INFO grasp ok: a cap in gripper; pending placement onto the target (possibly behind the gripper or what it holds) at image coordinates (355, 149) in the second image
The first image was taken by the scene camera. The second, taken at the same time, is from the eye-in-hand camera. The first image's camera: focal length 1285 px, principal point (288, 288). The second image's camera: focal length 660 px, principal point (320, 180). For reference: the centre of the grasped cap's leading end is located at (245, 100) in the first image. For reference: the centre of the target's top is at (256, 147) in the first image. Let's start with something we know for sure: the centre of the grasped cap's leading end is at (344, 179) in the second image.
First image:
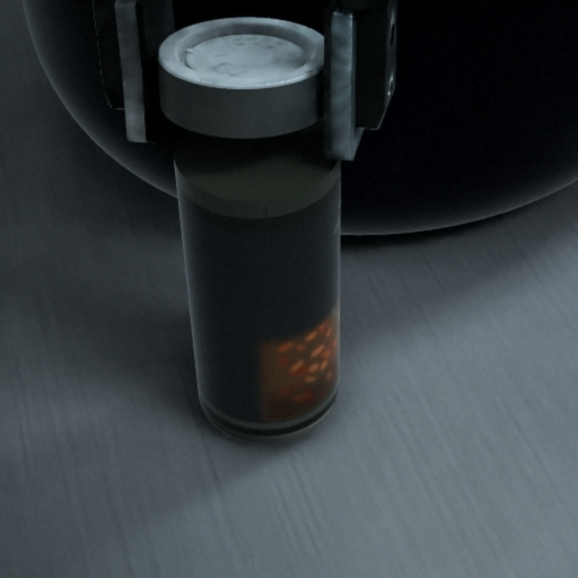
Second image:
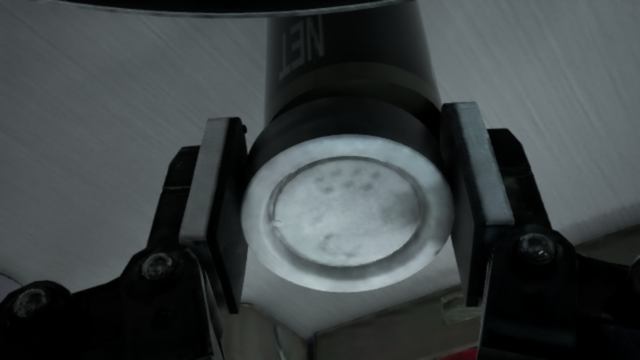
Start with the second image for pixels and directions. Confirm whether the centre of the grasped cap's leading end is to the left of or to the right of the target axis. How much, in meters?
Left, 0.003 m
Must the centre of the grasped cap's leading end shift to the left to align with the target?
No
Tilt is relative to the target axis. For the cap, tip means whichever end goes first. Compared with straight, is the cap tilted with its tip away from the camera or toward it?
It's tilted with its tip away from the camera.
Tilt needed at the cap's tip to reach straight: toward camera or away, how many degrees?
Toward, 10°
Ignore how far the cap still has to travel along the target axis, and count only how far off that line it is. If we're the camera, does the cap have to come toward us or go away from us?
away from us
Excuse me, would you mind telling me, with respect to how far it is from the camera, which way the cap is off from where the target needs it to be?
Too near the camera
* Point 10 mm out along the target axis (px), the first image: (254, 113)
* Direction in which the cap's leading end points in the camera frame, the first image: [0.00, 0.84, 0.55]
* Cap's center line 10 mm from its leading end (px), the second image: (346, 213)
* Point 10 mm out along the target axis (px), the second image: (358, 184)
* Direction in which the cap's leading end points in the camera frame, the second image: [-0.01, -0.65, 0.76]
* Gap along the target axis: 0.011 m
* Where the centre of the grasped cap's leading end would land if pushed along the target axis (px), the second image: (341, 139)
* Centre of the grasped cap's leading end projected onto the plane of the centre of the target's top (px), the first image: (248, 138)
